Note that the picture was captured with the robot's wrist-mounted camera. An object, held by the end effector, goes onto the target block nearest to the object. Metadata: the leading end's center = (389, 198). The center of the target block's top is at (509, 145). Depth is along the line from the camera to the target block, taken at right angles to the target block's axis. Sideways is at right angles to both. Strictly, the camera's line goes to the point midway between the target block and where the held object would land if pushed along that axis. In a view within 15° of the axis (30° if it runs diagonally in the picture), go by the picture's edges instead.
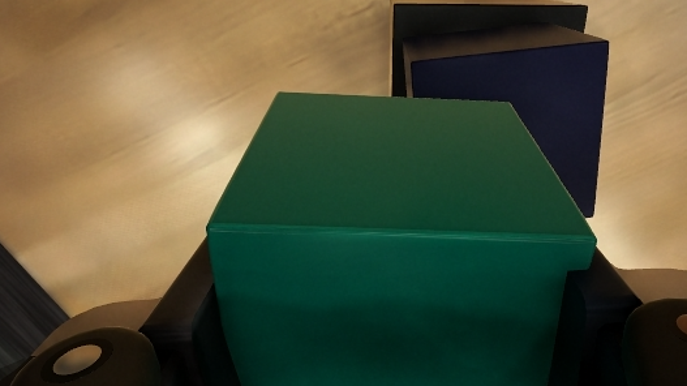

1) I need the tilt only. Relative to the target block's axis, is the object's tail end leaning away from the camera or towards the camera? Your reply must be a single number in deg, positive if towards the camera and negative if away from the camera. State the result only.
-6
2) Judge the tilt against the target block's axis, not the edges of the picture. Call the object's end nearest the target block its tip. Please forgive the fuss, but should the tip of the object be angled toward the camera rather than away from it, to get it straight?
No
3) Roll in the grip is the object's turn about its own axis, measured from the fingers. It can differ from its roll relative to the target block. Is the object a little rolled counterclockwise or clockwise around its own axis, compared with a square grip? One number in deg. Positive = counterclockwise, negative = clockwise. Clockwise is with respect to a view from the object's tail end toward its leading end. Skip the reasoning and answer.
-7
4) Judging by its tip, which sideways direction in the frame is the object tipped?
Right
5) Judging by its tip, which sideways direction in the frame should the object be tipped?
Left
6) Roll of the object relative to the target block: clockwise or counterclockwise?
clockwise
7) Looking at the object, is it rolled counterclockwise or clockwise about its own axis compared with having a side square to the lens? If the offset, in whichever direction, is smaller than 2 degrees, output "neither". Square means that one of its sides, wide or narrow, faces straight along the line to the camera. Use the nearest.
clockwise
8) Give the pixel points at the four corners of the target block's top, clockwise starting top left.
(409, 60), (612, 39), (595, 219), (423, 235)
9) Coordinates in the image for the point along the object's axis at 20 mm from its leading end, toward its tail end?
(392, 256)
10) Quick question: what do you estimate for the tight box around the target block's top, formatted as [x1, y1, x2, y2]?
[409, 39, 612, 235]
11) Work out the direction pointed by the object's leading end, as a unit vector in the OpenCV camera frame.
[-0.02, -0.53, 0.85]
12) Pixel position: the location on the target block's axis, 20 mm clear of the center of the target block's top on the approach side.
(530, 173)
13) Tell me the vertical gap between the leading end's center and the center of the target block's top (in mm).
29
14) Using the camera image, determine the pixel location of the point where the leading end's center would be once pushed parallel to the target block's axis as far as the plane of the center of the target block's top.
(387, 153)
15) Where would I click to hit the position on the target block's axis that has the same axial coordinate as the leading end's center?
(542, 189)
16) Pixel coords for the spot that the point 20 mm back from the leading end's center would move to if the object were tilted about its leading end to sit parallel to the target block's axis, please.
(392, 245)
